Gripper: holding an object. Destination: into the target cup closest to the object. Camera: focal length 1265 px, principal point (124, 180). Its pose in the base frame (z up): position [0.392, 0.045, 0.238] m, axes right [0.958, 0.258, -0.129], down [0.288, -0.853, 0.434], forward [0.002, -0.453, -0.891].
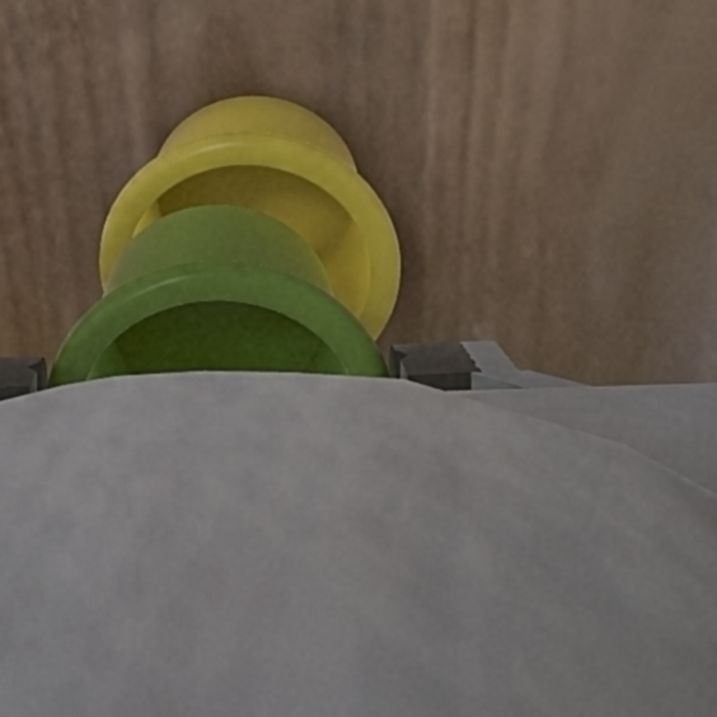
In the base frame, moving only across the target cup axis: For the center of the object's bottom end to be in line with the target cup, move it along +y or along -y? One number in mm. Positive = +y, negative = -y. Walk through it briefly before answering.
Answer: Move right ≈ 4.6 mm, along [0.98, 0.21, 0.00]
Move farther from the camera ≈ 1.9 mm, along [0.21, -0.98, 0.00]
y: 4.6 × 0.21 + 1.9 × -0.98 = -0.9 mm
Answer: -0.9
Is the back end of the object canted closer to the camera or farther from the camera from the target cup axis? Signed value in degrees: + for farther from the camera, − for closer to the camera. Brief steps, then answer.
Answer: If it were straight, the object would be seen about 32° from end-on
It's seen about 28° from end-on
Its back end leans 32 - 28 = 4° closer to the camera, so its leading end points farther from the camera
Answer: -4
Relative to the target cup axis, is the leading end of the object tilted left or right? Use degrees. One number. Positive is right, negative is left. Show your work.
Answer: Leading end at (217, 307)
10 mm back along its center line: (217, 336)
If it were straight, that would be at (213, 339)
The difference has a component of 3.8 px right
At about 6.09 px/mm, that's 3.8 / 6.09 = 0.6 mm
Its back end leans asin(0.6 / 10) = 3° that way, so its leading end points left
Answer: -3
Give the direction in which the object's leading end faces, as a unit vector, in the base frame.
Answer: [-0.05, -0.07, -1.00]
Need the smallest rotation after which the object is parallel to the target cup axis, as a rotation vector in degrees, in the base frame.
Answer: [4, -3, 0]
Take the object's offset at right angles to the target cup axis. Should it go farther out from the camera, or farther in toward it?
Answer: Farther out from the camera, 1.9 mm.
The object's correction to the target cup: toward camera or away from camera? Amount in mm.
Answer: Away from camera, 1.9 mm.
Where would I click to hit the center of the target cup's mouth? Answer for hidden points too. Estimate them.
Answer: (247, 276)
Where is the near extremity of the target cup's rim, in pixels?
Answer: (259, 166)
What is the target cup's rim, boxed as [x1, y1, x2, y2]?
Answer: [128, 166, 370, 376]
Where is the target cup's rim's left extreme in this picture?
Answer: (126, 262)
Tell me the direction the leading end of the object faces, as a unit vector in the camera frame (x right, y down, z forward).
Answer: [0.06, -0.38, 0.92]
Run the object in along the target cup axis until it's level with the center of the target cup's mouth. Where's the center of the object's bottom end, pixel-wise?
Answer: (223, 264)
